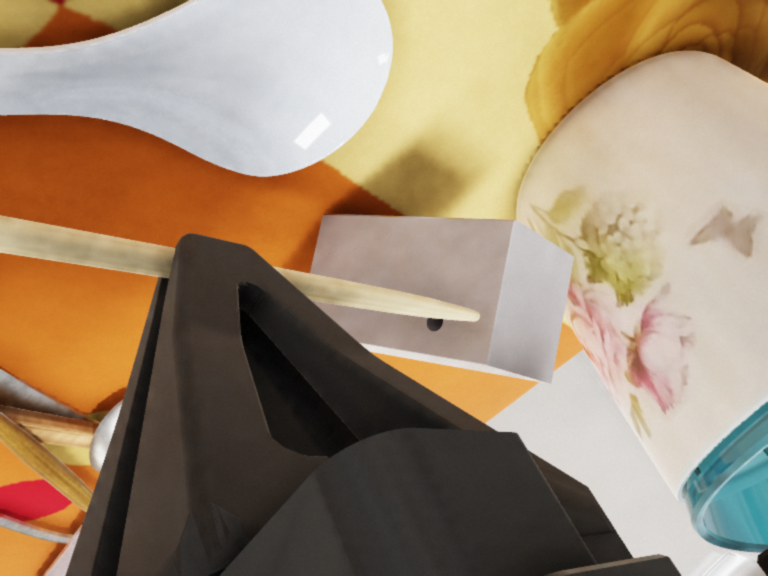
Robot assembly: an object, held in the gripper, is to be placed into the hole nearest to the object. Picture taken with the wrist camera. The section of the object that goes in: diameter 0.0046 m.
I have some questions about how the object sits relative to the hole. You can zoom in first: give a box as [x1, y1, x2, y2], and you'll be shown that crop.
[410, 230, 580, 400]
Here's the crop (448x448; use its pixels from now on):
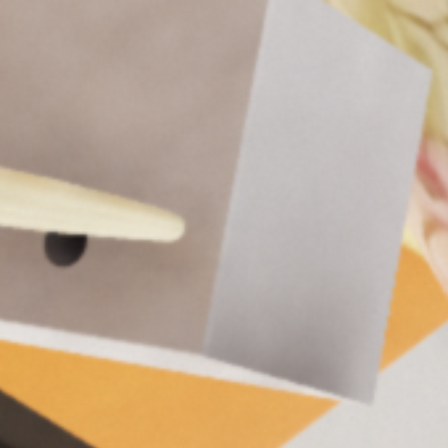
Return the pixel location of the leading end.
(177, 227)
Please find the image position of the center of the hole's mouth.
(65, 241)
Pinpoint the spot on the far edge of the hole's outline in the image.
(45, 234)
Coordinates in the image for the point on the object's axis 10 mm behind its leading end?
(109, 216)
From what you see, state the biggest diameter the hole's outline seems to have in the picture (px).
52
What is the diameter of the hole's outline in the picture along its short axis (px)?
42
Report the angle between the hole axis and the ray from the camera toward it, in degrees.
34.8
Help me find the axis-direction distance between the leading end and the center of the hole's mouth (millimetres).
3
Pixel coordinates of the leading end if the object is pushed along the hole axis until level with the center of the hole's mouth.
(191, 233)
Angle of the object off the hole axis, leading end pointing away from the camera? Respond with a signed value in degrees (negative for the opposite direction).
-6.9
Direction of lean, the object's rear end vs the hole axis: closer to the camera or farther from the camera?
farther
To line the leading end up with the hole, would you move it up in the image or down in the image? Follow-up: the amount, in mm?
5 mm down
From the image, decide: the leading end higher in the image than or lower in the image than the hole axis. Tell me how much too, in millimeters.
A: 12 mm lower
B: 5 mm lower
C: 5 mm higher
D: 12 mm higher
C
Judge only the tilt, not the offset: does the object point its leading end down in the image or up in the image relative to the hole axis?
up
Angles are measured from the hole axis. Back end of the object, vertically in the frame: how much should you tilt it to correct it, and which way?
7.2°, up
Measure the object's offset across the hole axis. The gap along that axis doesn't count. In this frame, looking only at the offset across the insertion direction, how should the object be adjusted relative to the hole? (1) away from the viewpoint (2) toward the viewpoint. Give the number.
1
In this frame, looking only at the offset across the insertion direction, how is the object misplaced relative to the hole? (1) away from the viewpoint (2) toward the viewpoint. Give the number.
2
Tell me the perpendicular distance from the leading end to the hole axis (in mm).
15
